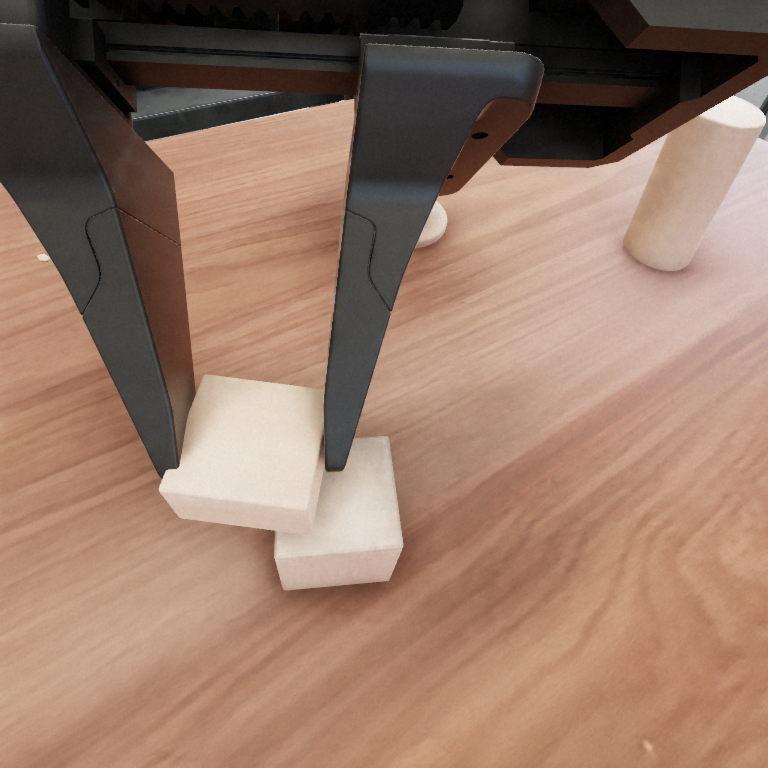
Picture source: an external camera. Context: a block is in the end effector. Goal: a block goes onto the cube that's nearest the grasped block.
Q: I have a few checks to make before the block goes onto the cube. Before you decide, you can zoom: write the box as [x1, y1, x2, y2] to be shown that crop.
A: [140, 220, 560, 640]
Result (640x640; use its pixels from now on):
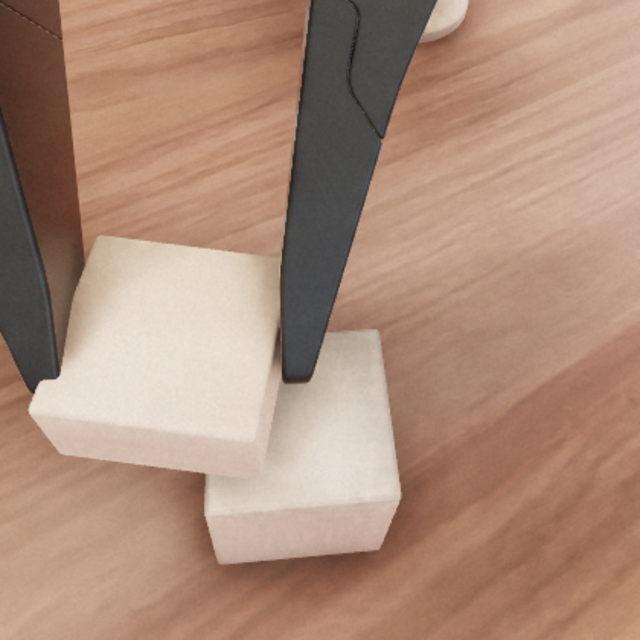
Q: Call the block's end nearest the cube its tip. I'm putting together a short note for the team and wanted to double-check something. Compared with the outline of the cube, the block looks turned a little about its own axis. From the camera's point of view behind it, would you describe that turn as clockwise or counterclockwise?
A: Clockwise
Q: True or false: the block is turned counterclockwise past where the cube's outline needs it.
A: False
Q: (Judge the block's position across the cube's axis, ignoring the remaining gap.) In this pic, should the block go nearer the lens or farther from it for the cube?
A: Nearer
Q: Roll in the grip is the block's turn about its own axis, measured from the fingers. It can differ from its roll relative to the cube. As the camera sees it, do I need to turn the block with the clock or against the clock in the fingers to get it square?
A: against
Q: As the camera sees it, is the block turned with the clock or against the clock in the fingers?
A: with
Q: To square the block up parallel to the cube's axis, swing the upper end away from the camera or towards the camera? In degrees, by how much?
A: Away, 1°
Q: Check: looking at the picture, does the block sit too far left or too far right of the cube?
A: Too far left
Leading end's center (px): (184, 377)
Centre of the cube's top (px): (299, 413)
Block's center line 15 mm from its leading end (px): (170, 329)
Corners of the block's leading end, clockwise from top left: (118, 287), (293, 310), (261, 482), (57, 455)
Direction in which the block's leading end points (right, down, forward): [-0.08, 0.58, 0.81]
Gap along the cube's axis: 0.38 cm
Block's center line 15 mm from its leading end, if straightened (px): (171, 328)
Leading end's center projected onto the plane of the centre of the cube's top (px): (187, 388)
